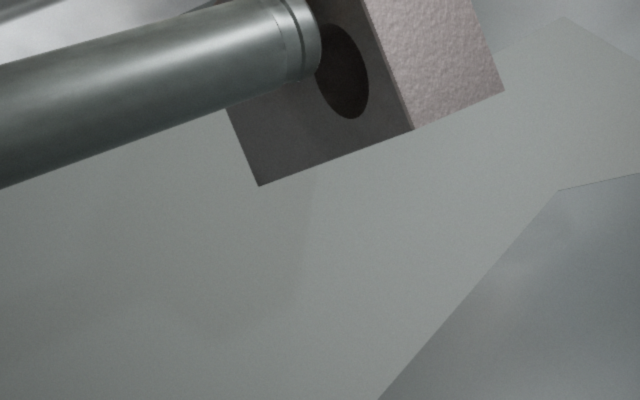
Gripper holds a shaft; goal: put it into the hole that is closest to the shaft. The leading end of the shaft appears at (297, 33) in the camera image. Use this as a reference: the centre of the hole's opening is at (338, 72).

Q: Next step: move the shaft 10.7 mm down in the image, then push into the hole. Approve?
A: Yes. It's already straight, so go ahead.
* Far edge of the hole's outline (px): (315, 78)
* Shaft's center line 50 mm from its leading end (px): (62, 107)
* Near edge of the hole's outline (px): (365, 65)
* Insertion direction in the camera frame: [0.82, -0.38, 0.43]
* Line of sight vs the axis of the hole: 58 degrees
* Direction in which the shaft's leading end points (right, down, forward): [0.81, -0.38, 0.44]
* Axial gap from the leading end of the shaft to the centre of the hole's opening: 7.4 mm
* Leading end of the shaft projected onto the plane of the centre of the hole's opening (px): (325, 24)
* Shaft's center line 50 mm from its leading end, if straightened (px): (60, 105)
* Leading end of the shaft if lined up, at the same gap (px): (310, 82)
